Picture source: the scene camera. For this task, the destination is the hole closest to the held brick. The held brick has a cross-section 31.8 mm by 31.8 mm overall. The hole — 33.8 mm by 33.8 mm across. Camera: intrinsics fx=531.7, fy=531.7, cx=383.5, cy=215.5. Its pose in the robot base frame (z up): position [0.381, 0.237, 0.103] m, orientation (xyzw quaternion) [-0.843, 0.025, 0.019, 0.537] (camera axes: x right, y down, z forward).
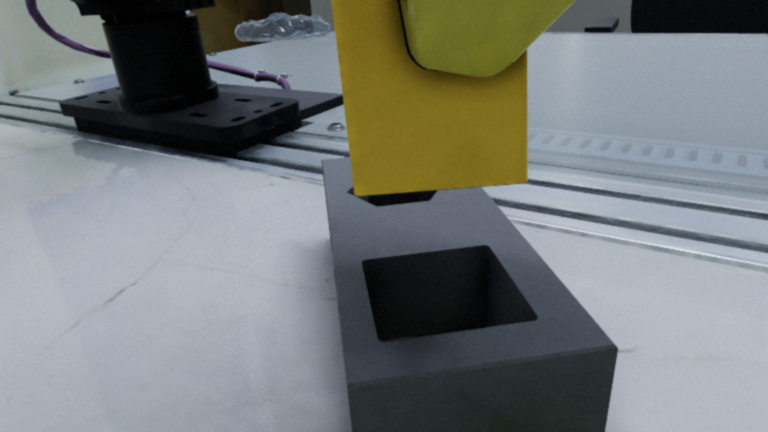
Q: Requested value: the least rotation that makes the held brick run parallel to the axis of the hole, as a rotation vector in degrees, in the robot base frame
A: [5, 2, 0]

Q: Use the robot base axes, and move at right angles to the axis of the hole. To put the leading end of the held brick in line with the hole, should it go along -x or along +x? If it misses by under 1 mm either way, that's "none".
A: none

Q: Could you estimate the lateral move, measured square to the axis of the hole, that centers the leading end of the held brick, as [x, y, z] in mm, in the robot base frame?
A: [0.6, -0.4, 0.0]

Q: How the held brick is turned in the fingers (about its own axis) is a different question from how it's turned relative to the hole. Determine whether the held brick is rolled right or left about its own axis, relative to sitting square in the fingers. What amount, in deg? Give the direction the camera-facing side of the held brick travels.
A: 10 deg left

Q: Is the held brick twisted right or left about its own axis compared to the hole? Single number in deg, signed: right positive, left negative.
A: -10

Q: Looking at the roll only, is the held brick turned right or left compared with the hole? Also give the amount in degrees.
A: 10 deg left

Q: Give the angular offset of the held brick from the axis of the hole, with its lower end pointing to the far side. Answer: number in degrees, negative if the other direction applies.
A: -5

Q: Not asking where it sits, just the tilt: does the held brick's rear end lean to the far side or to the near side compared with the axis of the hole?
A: far side

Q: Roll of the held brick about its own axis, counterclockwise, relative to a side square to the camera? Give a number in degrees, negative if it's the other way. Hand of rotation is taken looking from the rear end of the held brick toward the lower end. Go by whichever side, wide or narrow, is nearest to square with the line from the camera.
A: 2

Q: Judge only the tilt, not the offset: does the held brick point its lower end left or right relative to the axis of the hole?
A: right

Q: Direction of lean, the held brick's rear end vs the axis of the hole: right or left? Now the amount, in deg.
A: 2 deg left

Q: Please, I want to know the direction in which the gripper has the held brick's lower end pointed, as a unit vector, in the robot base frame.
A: [0.03, -0.09, -1.00]

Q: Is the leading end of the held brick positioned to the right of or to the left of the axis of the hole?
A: left

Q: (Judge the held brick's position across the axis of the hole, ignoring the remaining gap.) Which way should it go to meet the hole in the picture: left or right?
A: Right

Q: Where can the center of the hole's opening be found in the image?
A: (440, 286)

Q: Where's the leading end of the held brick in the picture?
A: (435, 167)

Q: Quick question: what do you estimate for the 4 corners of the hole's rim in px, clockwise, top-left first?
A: (361, 260), (488, 244), (540, 319), (378, 342)

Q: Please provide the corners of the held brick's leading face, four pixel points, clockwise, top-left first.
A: (366, 156), (499, 144), (529, 183), (354, 197)

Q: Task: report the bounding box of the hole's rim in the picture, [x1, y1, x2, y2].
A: [361, 244, 540, 342]

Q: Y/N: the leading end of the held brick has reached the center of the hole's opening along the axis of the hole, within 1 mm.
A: no

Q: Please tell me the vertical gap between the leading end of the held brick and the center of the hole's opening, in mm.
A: 29.2

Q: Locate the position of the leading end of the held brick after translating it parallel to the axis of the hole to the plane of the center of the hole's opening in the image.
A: (438, 286)
